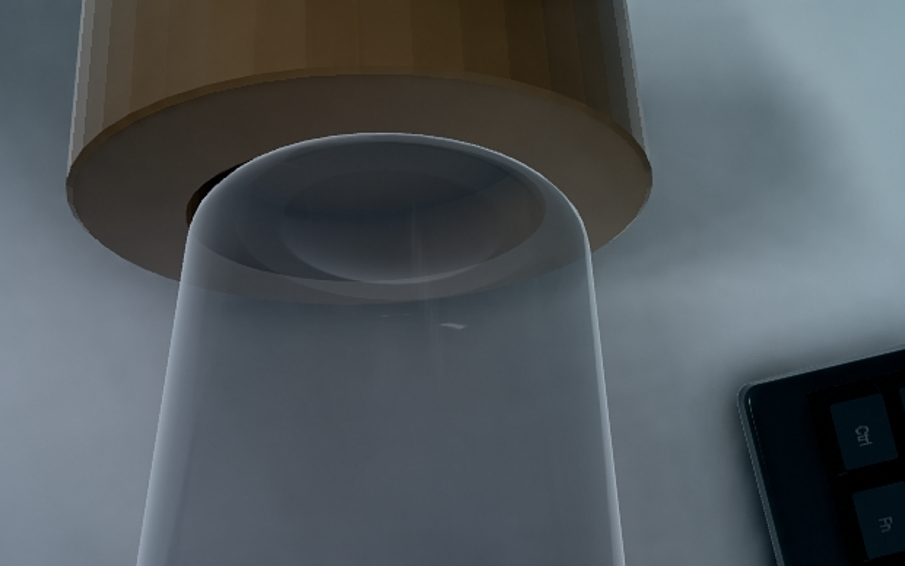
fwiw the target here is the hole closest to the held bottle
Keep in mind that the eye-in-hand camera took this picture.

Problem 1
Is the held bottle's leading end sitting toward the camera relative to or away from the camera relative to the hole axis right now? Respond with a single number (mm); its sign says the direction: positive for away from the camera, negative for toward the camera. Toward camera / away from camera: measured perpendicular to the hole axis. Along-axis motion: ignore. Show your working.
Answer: Leading end at (391, 234), hole at (369, 225)
Gap along the axis ≈ 7.1 mm
Pushed straight in, it lands at (389, 194)
Its miss has a component of 30.9 px toward the camera
Scale that way ≈ 2.32 px/mm
Offset = 30.9 / 2.32 = 13.3 mm
Answer: -13.3

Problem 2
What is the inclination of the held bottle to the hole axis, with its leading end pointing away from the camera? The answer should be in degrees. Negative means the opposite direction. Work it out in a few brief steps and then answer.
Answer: If it were straight, the held bottle would be seen about 68° from end-on
It's seen about 60° from end-on
Its rear end leans 68 - 60 = 8° toward the camera, so its leading end points away from the camera
Answer: 8

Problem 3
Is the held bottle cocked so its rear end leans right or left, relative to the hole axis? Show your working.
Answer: Leading end at (391, 234)
30 mm back along its center line: (388, 414)
If it were straight, that would be at (399, 420)
The difference has a component of 11.3 px left
At about 6.79 px/mm, that's 11.3 / 6.79 = 1.7 mm
Its rear end leans asin(1.7 / 30) = 3° that way, so its leading end points right
Answer: left

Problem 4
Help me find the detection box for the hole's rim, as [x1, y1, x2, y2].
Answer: [186, 141, 546, 281]

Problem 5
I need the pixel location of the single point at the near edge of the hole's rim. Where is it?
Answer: (363, 141)

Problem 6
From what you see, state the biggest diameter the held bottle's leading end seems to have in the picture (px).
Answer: 364 px

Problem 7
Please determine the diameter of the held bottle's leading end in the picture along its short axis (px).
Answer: 184 px

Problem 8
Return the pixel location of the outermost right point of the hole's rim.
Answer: (543, 220)

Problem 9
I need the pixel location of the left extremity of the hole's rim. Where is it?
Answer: (190, 231)

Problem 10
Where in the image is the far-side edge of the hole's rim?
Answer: (373, 281)

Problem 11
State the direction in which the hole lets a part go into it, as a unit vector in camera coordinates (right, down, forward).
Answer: [-0.06, -0.95, 0.30]

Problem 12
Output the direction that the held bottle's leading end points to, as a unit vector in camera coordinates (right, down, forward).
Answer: [-0.01, -0.90, 0.44]
